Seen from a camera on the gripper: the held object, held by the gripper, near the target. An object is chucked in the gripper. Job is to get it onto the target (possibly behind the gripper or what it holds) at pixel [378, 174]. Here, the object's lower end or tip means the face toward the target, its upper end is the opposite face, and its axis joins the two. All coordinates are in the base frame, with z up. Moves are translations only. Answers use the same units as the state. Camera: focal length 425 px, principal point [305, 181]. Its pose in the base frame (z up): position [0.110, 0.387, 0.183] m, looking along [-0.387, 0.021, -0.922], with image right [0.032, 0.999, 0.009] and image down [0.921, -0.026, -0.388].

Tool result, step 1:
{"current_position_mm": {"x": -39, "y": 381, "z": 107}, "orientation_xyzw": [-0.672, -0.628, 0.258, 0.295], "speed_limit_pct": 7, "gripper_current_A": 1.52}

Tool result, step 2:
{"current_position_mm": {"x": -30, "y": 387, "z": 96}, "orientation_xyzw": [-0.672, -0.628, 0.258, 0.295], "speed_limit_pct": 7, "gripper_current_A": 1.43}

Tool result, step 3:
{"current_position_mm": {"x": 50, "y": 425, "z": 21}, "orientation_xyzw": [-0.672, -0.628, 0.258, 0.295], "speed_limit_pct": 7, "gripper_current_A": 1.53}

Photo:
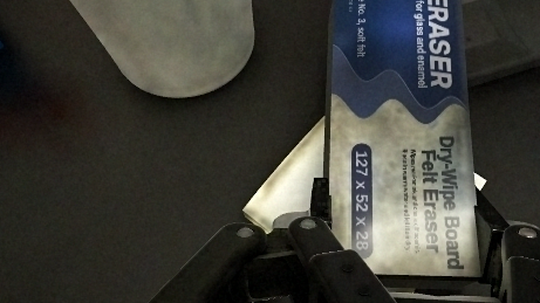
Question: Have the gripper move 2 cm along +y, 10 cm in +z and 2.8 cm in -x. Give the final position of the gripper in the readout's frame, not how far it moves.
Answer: {"x": 22, "y": 445, "z": 121}
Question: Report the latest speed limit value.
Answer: 7%
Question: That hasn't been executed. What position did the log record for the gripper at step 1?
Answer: {"x": -39, "y": 381, "z": 107}
